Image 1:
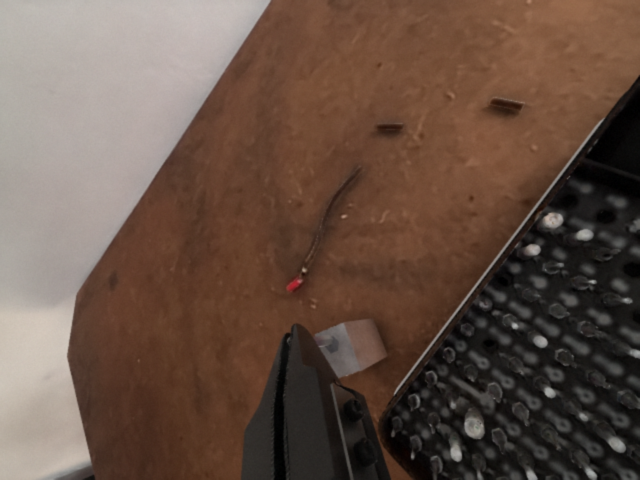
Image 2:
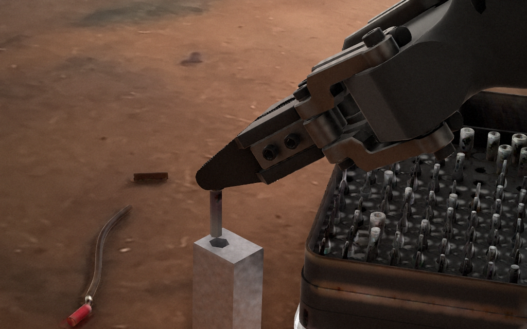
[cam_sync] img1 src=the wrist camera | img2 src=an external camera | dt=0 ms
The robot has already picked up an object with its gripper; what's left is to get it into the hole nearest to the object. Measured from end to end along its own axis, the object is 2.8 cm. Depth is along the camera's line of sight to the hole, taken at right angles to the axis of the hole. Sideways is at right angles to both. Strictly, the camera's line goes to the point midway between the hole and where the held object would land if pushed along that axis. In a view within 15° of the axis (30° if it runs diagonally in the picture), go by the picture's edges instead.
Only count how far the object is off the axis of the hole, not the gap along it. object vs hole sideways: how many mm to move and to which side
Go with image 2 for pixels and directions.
1.3 mm, right
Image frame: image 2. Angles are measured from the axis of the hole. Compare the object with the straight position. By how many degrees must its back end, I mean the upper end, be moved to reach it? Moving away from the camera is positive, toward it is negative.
-2°
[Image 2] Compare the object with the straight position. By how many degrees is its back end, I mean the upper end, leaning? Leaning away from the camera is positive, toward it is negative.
+2°
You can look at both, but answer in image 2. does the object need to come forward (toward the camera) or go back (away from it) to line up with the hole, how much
forward, 1.6 mm
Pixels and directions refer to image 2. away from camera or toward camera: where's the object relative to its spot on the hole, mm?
away from camera, 1.6 mm
